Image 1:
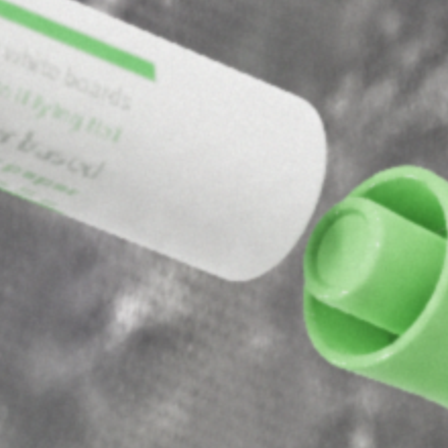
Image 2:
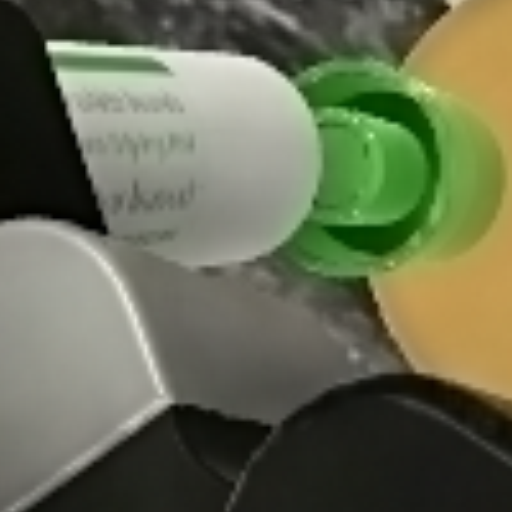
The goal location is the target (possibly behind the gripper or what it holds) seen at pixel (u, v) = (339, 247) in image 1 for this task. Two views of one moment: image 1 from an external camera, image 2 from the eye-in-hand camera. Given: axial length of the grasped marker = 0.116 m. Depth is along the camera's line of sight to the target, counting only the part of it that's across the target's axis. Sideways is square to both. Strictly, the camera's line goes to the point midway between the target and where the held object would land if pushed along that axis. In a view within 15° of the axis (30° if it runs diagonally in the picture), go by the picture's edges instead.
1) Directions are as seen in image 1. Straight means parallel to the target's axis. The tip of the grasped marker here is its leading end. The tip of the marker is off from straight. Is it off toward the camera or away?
toward
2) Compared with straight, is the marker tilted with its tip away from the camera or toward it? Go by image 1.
It's tilted with its tip toward the camera.
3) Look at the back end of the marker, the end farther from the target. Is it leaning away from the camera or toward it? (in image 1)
Away
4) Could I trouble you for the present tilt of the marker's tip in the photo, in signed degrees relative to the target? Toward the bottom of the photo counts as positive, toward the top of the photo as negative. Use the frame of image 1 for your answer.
-2°
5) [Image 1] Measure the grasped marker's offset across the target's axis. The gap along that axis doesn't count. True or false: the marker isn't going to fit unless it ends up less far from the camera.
True
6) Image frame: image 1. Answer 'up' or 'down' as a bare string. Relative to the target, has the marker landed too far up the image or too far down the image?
up
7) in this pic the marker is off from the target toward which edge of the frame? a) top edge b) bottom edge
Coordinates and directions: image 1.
a
